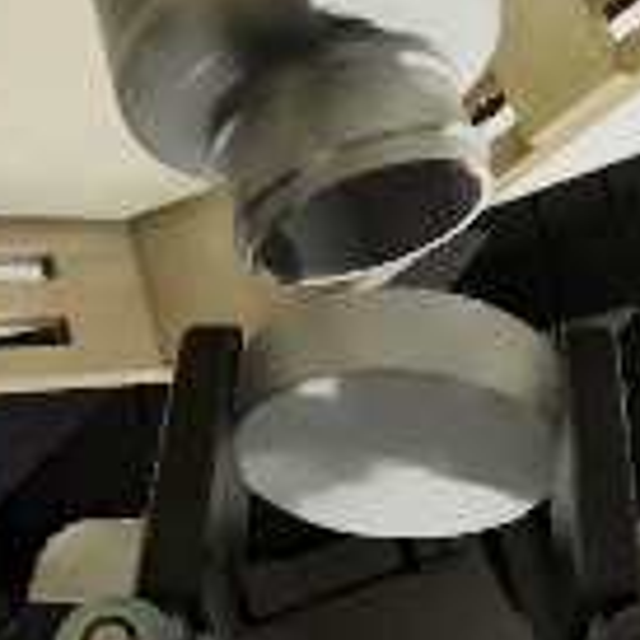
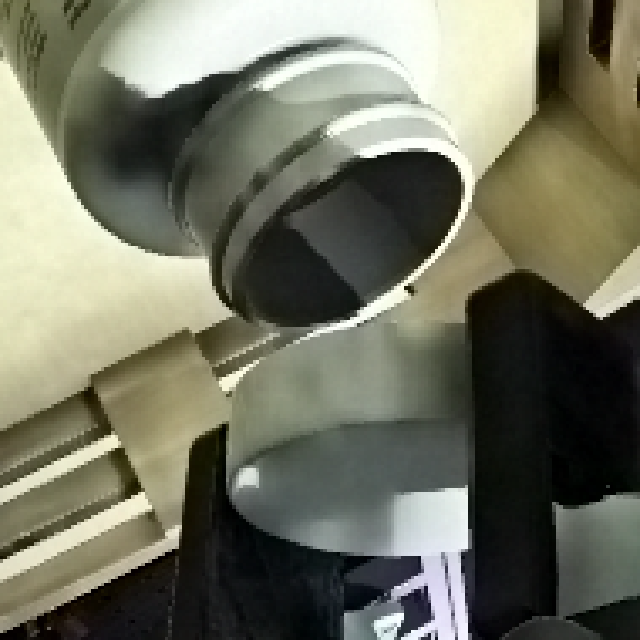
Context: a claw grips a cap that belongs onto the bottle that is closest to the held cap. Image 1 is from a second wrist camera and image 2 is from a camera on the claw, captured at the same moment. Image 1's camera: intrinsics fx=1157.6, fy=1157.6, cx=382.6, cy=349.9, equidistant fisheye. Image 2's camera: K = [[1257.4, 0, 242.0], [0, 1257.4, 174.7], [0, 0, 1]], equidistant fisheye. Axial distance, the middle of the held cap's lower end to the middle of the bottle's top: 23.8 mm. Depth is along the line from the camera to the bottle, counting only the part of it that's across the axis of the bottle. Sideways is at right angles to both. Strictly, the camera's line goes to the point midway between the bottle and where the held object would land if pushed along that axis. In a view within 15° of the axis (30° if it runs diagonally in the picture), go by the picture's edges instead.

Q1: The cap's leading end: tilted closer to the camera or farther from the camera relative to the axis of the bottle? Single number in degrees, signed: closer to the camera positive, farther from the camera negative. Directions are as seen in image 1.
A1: -21
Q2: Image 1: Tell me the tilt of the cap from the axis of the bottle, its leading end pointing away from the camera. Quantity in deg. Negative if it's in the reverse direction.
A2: 21
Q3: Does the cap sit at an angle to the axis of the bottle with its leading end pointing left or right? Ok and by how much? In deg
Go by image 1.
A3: right, 18 degrees
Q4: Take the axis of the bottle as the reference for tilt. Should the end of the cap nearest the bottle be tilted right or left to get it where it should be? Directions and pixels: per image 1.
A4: left
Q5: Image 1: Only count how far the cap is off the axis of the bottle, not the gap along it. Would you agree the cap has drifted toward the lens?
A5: Yes
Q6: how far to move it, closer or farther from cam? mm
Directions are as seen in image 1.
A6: farther, 6.0 mm
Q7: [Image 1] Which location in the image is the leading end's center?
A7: [401, 387]
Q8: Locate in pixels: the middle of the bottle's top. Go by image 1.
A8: [372, 227]
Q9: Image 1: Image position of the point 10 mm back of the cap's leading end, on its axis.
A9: [396, 458]
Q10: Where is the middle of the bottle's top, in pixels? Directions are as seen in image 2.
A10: [357, 243]
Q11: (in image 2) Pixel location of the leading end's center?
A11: [405, 408]
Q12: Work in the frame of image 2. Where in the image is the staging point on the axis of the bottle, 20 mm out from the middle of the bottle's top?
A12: [439, 363]
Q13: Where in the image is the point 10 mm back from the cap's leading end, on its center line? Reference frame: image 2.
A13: [408, 489]
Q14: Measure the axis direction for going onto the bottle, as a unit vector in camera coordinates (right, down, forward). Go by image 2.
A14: [-0.43, -0.68, 0.59]
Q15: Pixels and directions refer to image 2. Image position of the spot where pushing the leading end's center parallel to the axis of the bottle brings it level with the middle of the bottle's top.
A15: [309, 260]
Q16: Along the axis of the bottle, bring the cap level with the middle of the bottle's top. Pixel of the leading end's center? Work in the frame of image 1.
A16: [342, 219]
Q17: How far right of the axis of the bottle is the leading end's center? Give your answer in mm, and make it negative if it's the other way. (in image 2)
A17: -6.1
